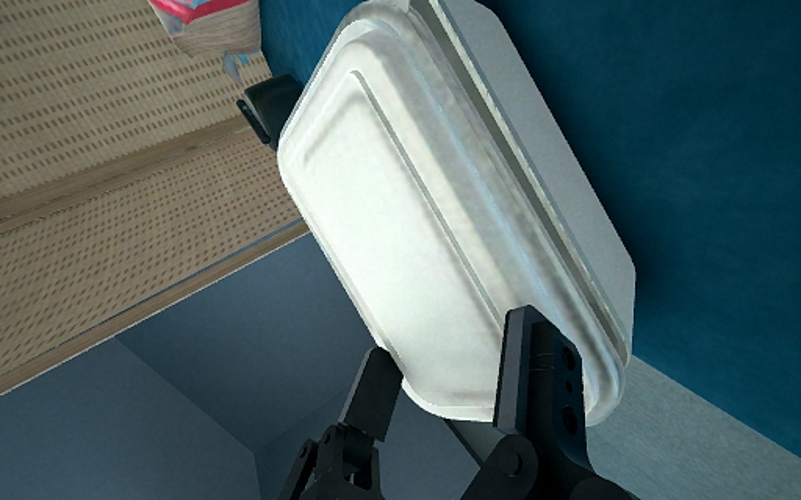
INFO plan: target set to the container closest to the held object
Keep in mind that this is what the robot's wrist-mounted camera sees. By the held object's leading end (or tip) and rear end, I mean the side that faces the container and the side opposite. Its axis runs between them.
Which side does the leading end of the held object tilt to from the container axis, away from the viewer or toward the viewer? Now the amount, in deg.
27° away
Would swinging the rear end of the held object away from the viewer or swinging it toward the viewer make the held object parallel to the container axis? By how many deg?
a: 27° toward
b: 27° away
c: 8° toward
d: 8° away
b
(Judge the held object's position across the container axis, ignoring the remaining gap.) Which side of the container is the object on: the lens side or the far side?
the far side
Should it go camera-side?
Yes.
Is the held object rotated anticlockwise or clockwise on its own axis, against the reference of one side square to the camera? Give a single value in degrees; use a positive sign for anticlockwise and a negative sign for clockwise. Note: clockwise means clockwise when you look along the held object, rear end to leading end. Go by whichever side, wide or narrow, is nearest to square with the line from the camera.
-3
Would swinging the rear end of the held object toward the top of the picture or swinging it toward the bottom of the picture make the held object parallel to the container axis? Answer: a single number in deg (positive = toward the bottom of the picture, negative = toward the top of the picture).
1
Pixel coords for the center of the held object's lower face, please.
(414, 248)
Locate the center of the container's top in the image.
(455, 206)
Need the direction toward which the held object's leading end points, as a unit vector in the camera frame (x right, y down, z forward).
[0.62, -0.36, 0.70]
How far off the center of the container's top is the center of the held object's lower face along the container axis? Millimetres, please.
29.0 mm
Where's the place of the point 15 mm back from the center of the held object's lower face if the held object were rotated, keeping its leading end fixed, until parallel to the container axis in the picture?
(389, 263)
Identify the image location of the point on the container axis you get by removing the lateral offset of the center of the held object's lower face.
(409, 233)
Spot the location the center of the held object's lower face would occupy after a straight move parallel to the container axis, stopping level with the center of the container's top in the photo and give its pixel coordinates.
(458, 222)
